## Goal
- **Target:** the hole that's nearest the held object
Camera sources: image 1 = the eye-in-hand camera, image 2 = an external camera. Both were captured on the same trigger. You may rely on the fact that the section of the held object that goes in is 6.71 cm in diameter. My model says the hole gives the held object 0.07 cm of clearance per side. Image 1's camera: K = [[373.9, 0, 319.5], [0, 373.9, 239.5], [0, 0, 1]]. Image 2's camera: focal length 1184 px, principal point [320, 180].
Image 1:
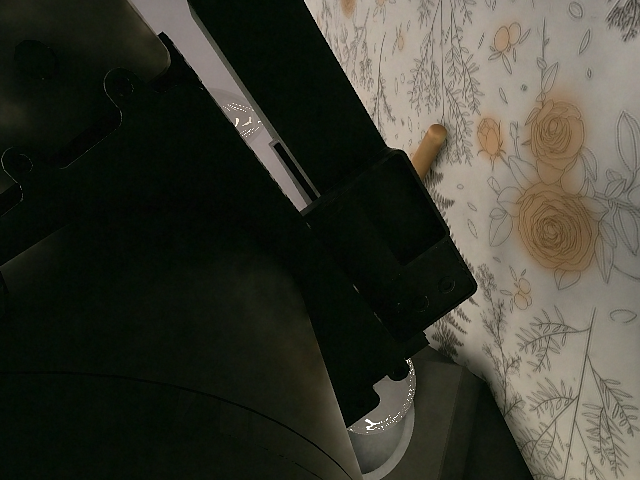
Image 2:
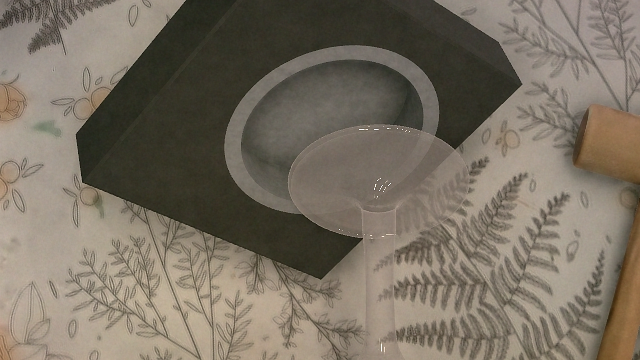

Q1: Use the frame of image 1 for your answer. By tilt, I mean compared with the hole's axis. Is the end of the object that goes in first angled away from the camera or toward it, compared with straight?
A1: away

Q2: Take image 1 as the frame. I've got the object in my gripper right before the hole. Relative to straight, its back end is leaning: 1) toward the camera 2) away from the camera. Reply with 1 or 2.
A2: 1

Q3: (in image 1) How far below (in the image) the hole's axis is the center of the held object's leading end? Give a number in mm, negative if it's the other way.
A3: -22.7

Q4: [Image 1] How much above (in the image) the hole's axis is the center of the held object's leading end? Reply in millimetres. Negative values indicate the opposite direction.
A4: +22.7

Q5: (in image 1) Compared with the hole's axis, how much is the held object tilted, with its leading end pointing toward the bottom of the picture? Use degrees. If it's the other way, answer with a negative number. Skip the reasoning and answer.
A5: -1
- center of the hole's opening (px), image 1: [360, 417]
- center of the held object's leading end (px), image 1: [367, 380]
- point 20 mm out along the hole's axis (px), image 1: [343, 406]
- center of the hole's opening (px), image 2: [333, 134]
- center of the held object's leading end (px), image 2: [378, 181]
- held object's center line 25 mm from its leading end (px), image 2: [378, 236]
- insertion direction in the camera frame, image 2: [-0.23, -0.67, 0.70]
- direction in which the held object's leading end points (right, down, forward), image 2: [0.02, -0.78, 0.62]
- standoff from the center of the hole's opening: 10.3 mm
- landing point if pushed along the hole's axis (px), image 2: [371, 163]
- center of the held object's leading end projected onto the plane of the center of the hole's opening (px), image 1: [375, 386]

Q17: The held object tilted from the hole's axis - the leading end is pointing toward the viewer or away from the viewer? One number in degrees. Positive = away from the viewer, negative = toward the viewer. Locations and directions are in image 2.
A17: -4

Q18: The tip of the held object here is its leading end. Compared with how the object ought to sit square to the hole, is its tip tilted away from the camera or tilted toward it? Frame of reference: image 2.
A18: Toward it
